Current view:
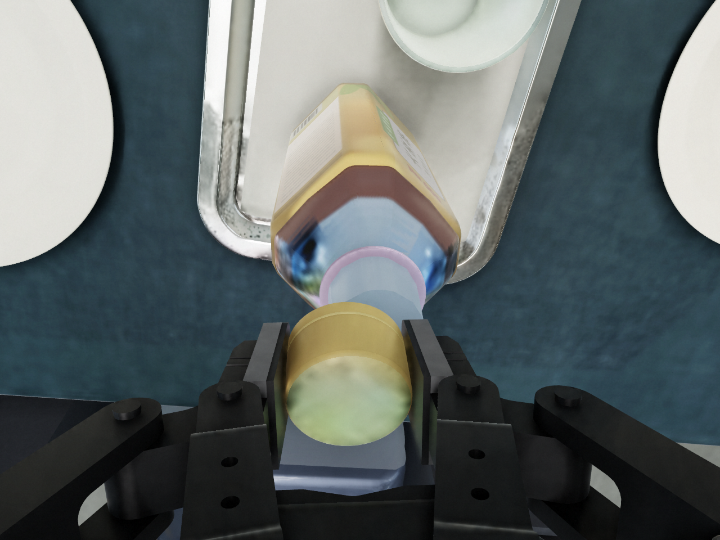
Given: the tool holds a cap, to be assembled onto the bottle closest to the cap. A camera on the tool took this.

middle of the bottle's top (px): (377, 330)
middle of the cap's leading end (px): (345, 348)
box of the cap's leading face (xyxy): [287, 301, 403, 391]
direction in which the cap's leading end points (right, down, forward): [-0.05, -0.53, 0.85]
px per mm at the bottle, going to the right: 3.5
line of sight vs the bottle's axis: 33.5 deg
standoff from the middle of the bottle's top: 8 mm
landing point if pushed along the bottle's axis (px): (345, 333)
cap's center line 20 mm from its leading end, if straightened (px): (347, 396)
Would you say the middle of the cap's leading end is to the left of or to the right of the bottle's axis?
left
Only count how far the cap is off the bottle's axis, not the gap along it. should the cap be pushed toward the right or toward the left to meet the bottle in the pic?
toward the right
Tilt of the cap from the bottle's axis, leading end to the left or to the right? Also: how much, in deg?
left, 0.5 deg
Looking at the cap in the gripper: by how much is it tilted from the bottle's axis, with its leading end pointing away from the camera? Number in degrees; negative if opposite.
-4.8
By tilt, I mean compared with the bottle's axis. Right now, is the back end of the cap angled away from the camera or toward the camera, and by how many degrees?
Away from the camera, 4.8 degrees
